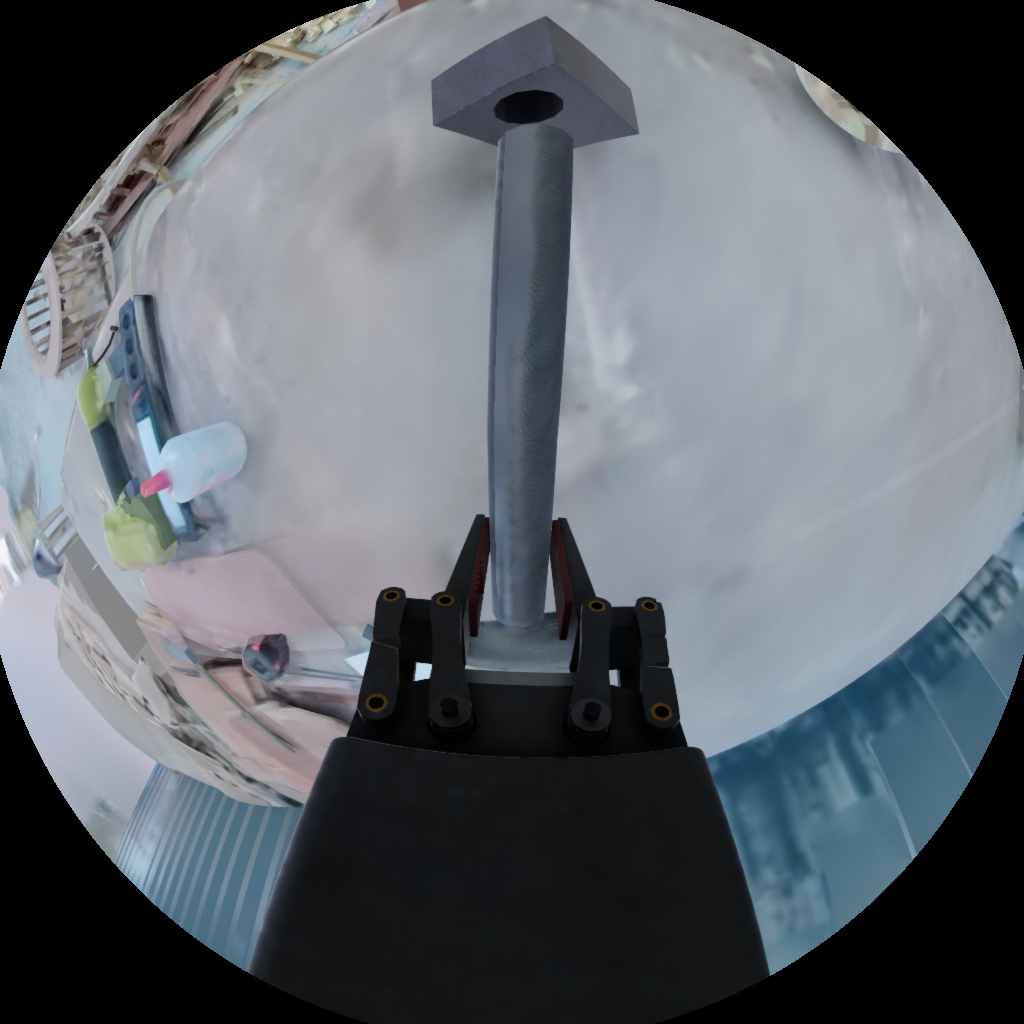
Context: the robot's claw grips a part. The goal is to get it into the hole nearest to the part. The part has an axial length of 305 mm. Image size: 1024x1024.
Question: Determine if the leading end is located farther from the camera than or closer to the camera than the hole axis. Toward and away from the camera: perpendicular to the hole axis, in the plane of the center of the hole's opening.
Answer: Closer
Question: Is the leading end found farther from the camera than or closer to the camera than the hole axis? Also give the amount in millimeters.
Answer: Closer, 19 mm
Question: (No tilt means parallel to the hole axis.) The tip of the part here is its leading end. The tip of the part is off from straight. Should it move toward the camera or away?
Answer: toward
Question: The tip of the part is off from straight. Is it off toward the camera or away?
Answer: away
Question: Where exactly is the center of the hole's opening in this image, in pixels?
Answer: [528, 108]
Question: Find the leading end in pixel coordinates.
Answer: [535, 142]
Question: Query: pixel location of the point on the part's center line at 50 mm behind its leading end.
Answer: [533, 225]
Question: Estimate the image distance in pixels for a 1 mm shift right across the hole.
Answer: 1.9
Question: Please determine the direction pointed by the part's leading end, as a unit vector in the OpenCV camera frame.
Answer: [0.03, -0.91, -0.41]
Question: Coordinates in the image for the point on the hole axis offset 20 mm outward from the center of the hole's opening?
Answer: [531, 133]
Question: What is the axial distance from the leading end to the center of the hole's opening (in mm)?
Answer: 37 mm
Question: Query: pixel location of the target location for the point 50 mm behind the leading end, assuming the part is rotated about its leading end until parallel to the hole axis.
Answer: [543, 228]
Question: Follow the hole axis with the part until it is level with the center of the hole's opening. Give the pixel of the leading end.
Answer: [529, 90]
